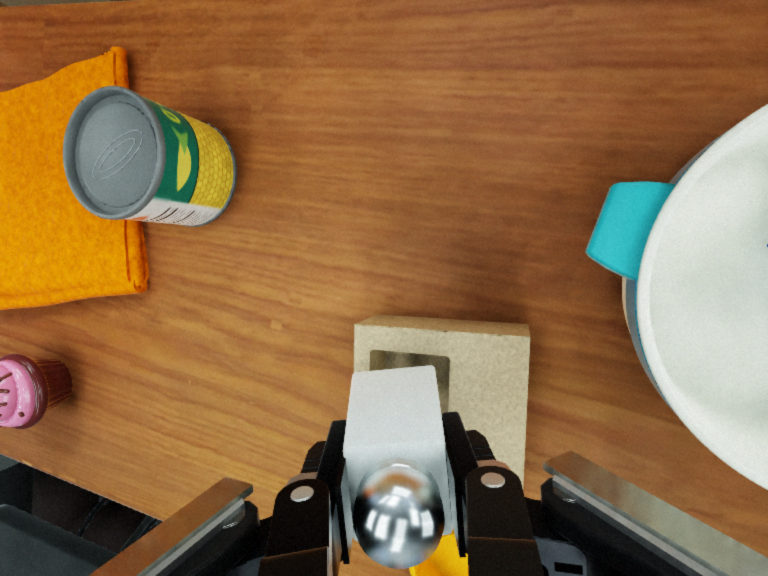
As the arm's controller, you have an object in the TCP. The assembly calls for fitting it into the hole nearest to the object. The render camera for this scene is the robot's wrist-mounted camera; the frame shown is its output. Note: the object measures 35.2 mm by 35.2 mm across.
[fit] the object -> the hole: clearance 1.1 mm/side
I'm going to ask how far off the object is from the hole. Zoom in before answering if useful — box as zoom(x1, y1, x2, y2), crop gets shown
zoom(200, 256, 520, 576)
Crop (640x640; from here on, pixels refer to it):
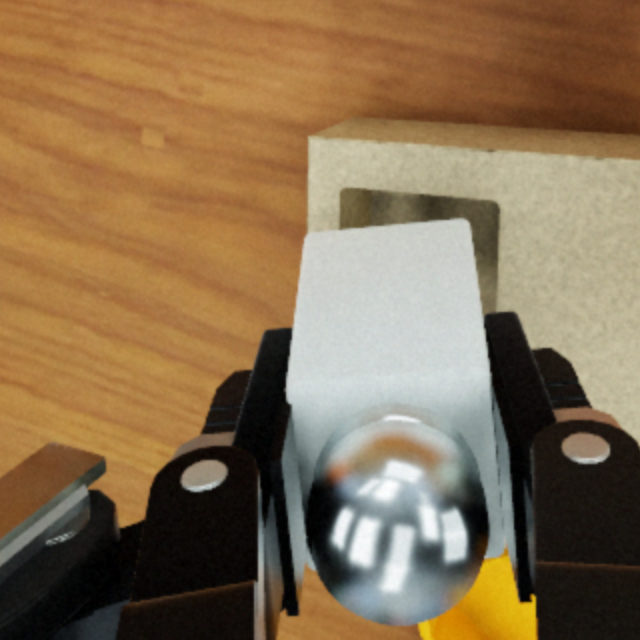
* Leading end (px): (394, 303)
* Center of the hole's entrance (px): (415, 274)
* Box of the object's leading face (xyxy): [303, 216, 483, 388]
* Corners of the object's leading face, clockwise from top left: (303, 231), (468, 216), (483, 374), (321, 388)
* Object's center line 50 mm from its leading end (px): (396, 430)
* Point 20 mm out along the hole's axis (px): (391, 304)
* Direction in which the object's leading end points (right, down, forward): [0.03, -0.11, 0.99]
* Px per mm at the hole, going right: 4.3
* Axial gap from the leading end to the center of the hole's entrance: 12.4 mm
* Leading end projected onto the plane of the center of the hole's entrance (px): (409, 284)
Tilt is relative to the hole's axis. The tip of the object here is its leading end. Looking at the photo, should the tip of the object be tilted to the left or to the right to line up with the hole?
To the right.
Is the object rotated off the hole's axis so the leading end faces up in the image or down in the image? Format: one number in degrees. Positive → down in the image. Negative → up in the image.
-2
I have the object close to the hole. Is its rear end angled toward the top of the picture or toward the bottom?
Bottom
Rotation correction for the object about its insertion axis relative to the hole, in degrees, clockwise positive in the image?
+7
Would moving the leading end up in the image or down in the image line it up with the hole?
Up
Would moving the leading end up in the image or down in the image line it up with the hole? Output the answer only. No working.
Up
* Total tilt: 16°
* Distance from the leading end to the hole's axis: 3.0 mm
